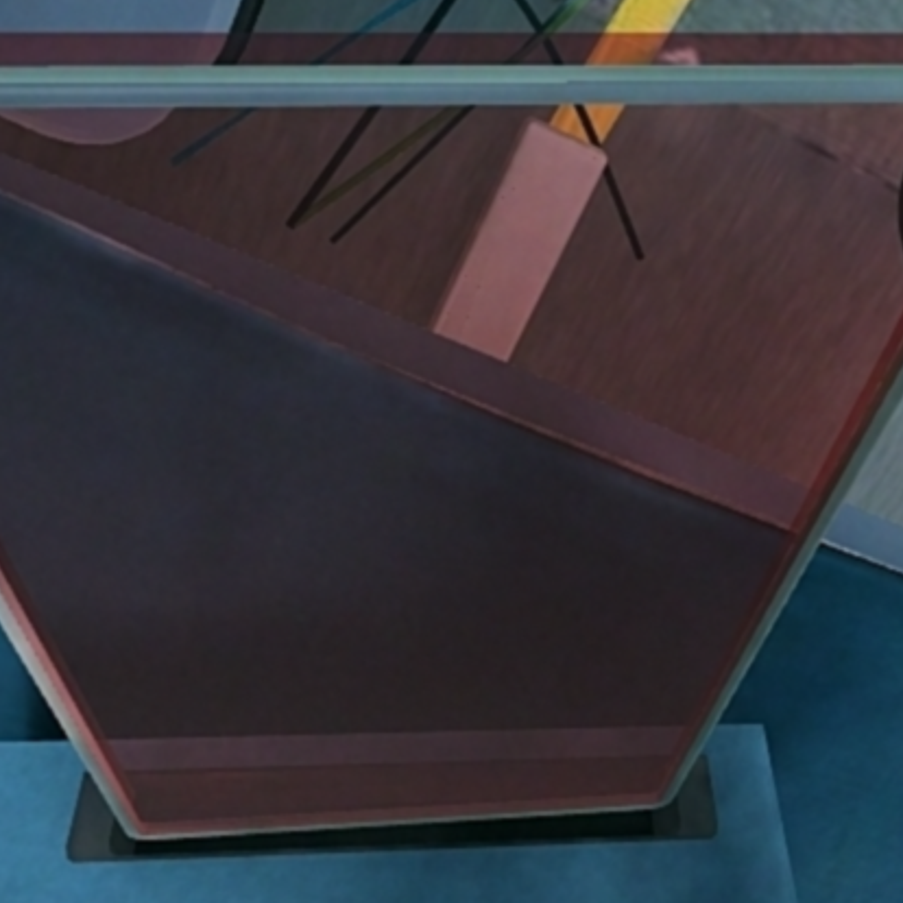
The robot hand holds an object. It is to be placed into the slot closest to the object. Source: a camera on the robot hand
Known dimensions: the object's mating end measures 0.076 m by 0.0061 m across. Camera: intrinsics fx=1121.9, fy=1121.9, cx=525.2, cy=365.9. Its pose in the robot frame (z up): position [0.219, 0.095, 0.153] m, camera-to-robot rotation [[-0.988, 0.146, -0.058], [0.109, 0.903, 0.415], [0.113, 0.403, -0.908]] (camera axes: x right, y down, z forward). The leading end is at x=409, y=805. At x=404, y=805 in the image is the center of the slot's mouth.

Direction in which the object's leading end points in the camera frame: [-0.09, 0.66, 0.75]
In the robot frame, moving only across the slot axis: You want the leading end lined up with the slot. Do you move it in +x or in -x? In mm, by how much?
+x, 0.6 mm
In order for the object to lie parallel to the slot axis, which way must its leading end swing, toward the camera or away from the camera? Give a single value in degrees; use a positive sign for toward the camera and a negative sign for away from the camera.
-4
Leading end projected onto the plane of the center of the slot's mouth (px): x=408, y=810
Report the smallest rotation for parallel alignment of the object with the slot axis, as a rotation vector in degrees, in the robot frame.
[-4, 0, -1]
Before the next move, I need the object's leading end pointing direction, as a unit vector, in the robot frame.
[0.14, 0.89, -0.43]
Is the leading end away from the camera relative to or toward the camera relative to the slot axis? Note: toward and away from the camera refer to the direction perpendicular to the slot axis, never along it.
Toward
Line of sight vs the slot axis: 16°
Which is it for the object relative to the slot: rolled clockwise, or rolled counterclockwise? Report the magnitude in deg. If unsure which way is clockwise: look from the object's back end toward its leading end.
Counterclockwise, 1°
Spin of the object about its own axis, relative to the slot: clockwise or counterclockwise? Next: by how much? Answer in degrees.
Counterclockwise, 1°
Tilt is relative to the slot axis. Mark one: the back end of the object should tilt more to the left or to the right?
right
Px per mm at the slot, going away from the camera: 7.2
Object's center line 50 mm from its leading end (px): x=412, y=638
